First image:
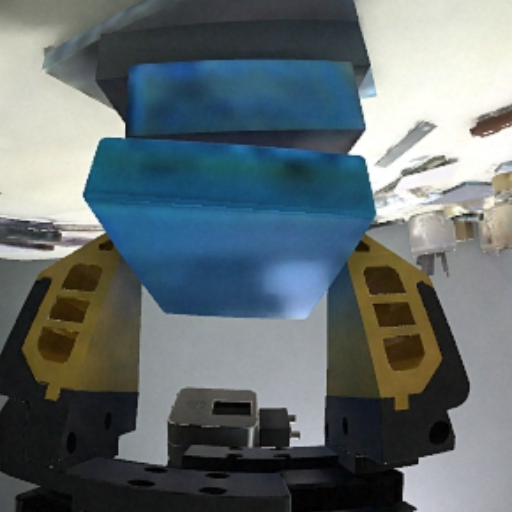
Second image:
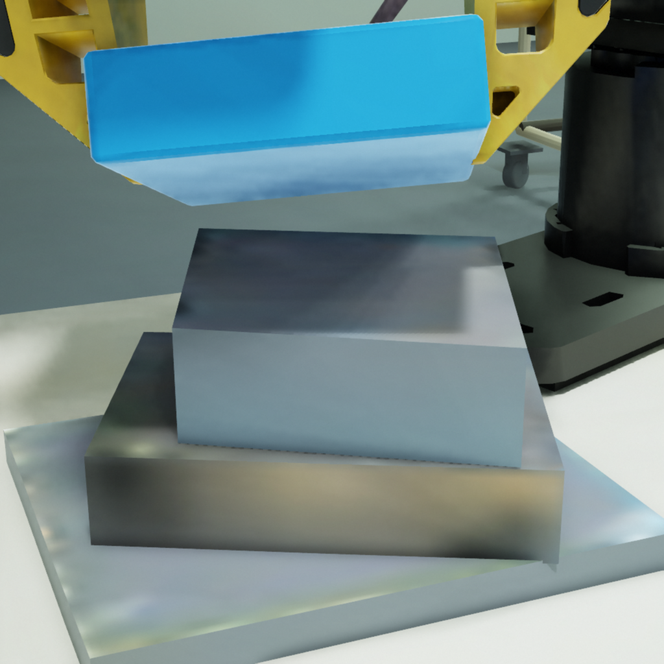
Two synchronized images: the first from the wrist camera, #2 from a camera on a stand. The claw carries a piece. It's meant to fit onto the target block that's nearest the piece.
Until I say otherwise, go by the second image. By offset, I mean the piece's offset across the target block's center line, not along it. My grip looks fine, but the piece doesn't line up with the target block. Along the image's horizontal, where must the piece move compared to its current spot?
To the right of it.
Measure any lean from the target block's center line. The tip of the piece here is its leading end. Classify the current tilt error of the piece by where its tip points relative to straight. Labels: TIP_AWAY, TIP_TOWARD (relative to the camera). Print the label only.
TIP_TOWARD
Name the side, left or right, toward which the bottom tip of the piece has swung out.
right
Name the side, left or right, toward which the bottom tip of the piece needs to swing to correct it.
left
